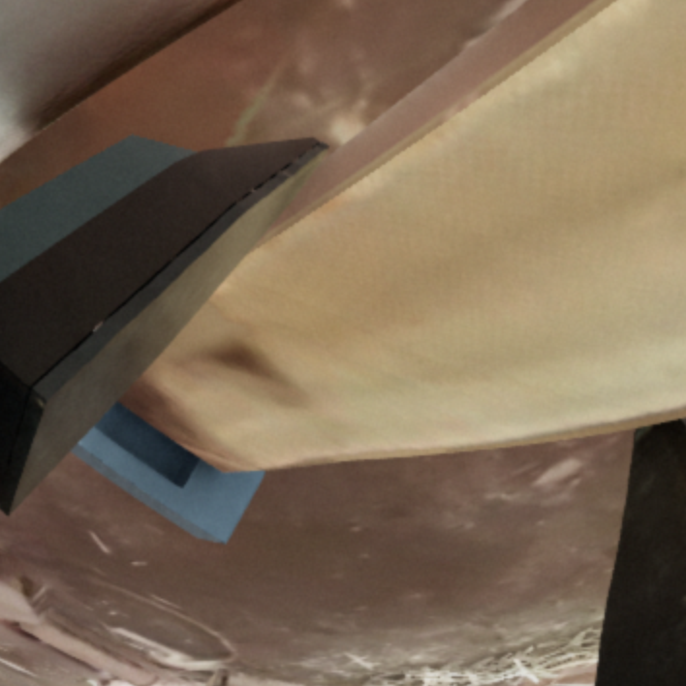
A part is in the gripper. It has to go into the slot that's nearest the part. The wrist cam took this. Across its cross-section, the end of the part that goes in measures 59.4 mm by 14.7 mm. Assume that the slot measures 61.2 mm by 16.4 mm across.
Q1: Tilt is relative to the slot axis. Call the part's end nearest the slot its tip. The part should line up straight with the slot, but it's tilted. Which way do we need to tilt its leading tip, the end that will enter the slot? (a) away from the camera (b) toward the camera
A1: b

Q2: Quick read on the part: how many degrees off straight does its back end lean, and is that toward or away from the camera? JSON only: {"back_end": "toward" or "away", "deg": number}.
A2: {"back_end": "toward", "deg": 4}

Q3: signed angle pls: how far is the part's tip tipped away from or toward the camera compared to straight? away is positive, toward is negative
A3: +4°

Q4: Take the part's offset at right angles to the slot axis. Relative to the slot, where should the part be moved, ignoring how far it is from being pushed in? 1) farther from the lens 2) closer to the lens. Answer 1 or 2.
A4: 2
